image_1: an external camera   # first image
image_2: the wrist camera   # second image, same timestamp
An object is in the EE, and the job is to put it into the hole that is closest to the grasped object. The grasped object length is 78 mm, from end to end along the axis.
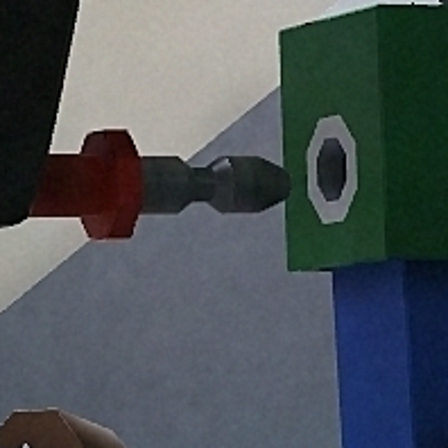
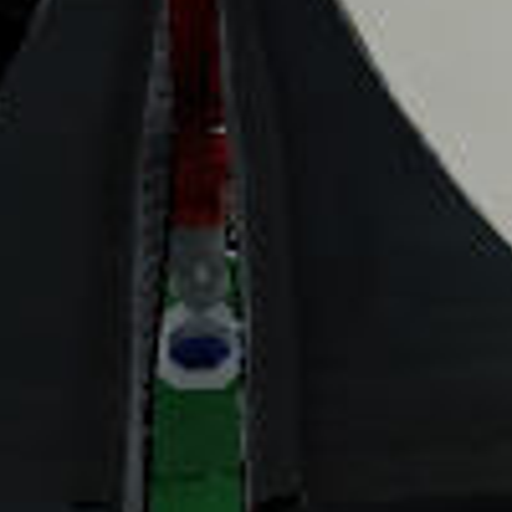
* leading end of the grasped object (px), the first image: x=286, y=184
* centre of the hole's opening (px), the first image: x=332, y=169
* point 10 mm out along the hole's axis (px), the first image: x=245, y=168
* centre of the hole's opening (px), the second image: x=199, y=345
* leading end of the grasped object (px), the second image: x=199, y=303
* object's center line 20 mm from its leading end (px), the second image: x=195, y=173
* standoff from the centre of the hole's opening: 5 mm
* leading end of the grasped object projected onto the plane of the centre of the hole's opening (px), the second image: x=201, y=332
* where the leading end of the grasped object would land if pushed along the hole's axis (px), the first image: x=331, y=184
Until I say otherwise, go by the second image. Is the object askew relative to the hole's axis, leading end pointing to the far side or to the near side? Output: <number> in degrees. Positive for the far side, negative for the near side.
0
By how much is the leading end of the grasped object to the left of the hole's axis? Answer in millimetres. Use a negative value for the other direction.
0
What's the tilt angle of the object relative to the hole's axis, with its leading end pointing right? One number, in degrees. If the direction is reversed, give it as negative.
-1
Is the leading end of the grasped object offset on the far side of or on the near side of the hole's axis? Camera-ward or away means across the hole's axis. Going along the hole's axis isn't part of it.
far side
